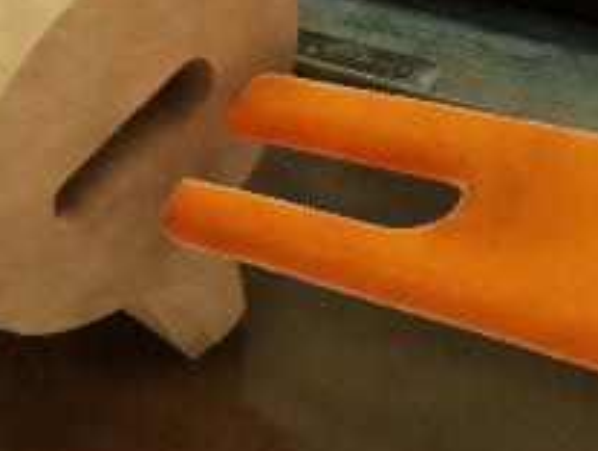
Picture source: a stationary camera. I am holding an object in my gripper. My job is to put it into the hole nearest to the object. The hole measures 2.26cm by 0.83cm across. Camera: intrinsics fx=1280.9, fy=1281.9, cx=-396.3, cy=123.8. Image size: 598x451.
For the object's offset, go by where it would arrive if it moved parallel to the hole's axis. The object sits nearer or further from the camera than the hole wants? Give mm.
Further, 7 mm.
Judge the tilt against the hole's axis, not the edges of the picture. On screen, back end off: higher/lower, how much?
Higher, 14°
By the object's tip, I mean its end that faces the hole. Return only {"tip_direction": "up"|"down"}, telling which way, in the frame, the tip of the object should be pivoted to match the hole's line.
{"tip_direction": "up"}
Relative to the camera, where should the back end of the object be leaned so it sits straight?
Away from the camera
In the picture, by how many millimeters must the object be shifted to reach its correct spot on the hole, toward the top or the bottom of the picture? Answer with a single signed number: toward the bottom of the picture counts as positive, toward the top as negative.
+3 mm
